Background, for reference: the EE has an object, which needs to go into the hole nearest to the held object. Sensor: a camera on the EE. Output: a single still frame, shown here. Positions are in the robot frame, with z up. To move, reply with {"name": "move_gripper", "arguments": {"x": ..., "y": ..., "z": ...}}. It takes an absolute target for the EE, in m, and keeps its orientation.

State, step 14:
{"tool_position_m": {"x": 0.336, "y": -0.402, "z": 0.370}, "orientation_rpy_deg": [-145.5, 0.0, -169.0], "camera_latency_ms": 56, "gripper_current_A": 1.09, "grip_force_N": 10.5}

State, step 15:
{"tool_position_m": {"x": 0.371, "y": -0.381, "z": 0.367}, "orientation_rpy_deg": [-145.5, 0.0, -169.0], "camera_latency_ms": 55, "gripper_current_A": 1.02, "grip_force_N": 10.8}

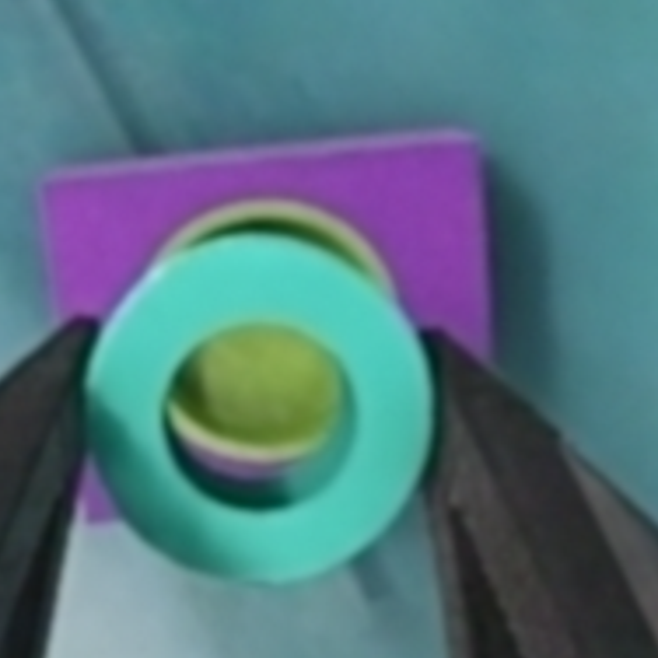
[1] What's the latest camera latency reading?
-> 55 ms
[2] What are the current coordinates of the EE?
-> {"x": 0.371, "y": -0.381, "z": 0.367}
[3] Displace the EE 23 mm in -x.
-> {"name": "move_gripper", "arguments": {"x": 0.348, "y": -0.381, "z": 0.367}}
